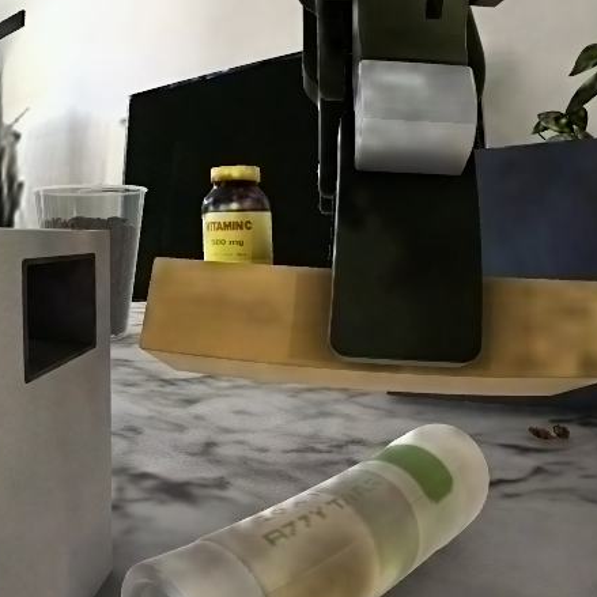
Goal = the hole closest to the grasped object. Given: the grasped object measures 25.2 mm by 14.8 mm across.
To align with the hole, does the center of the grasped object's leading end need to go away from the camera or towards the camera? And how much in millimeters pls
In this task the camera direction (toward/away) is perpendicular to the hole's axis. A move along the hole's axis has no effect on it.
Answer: Towards, 5 mm

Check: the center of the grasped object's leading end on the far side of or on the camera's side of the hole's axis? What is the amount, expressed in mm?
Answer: Far side, 5 mm

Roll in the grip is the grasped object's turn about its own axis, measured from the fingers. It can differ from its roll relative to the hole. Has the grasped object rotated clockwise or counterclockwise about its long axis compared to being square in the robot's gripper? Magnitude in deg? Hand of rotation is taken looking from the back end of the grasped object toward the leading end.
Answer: Clockwise, 1°

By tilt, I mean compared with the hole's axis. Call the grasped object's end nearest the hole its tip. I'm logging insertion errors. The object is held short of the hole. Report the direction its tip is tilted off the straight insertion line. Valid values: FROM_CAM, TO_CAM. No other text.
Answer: FROM_CAM

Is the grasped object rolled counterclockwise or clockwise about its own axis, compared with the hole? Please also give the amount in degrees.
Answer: Clockwise, 21°

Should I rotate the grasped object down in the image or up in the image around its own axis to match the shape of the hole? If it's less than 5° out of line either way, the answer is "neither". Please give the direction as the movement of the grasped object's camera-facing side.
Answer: Down

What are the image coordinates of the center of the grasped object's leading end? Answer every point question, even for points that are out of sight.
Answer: x=164, y=319

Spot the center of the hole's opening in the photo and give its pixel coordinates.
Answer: x=64, y=310

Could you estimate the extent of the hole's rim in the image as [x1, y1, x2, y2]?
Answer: [26, 257, 93, 376]

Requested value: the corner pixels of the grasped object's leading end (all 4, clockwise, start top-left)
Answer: x=153, y=255, x=185, y=297, x=173, y=370, x=137, y=348

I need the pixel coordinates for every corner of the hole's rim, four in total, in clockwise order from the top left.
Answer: x=26, y=264, x=92, y=257, x=93, y=343, x=29, y=376

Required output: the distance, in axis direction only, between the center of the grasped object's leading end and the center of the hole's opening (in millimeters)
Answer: 17 mm

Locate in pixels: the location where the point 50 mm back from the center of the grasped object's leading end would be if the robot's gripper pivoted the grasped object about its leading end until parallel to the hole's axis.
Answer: x=453, y=319

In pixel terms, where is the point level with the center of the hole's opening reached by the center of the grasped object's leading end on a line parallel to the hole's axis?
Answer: x=75, y=315
